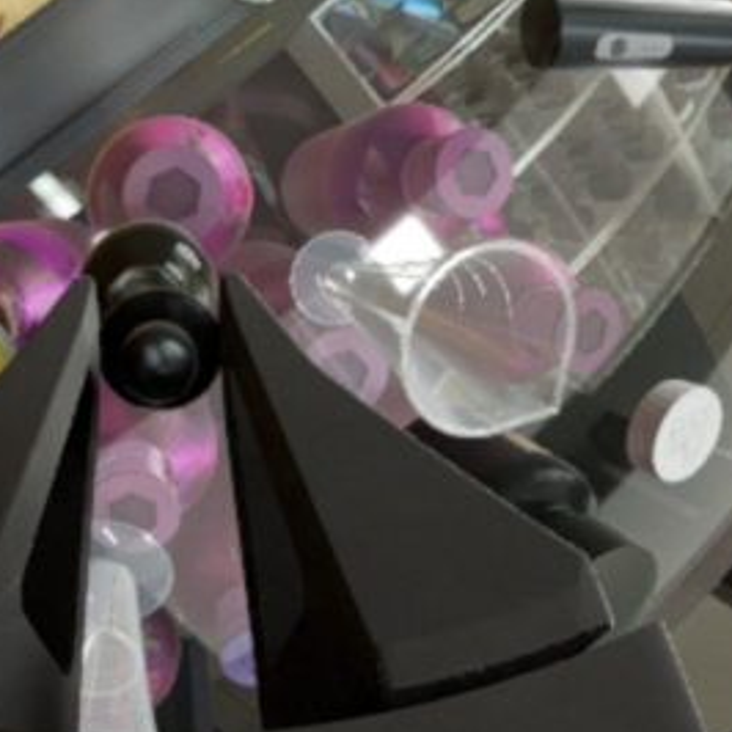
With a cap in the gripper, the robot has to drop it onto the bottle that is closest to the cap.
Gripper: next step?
Swing the cap's back end 6.2 degrees down in the image, pivoting on its leading end. Shift the cap 3.6 mm left and 4.1 mm up in the image. Then push it straight on.
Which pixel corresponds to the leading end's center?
[160, 343]
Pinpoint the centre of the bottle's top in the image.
[144, 306]
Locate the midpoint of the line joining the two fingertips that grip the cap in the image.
[158, 302]
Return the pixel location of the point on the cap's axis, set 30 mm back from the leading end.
[157, 365]
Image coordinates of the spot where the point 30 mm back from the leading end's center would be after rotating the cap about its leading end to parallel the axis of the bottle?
[159, 387]
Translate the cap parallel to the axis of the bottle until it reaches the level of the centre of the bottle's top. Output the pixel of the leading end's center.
[160, 325]
